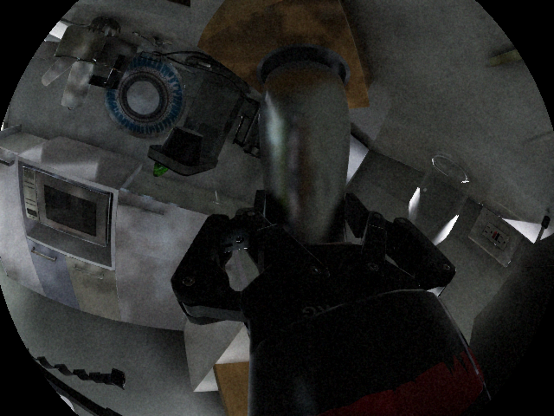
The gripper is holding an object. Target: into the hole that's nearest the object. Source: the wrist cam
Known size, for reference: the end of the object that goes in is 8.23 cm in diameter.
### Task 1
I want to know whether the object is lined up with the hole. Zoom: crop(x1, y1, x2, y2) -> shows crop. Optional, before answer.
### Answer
crop(150, 0, 440, 290)
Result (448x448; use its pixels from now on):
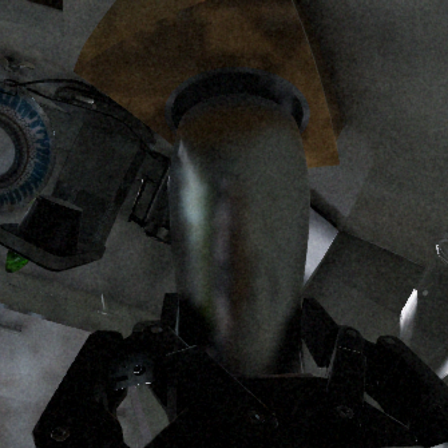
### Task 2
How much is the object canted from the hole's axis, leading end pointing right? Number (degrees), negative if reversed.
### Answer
0.0
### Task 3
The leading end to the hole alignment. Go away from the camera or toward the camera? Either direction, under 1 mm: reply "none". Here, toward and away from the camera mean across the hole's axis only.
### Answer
toward
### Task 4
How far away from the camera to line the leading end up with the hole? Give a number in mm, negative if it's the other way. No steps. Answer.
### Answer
-6.5
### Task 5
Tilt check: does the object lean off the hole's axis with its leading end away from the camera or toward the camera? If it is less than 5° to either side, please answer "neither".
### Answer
neither
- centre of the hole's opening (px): (237, 118)
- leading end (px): (238, 130)
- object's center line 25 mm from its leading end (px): (238, 160)
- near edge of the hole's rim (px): (235, 72)
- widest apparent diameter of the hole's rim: 132 px
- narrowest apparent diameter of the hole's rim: 79 px
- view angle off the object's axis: 52.9°
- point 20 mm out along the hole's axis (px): (237, 141)
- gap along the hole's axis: 5.7 mm
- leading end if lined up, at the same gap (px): (237, 124)
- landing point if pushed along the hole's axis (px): (237, 123)
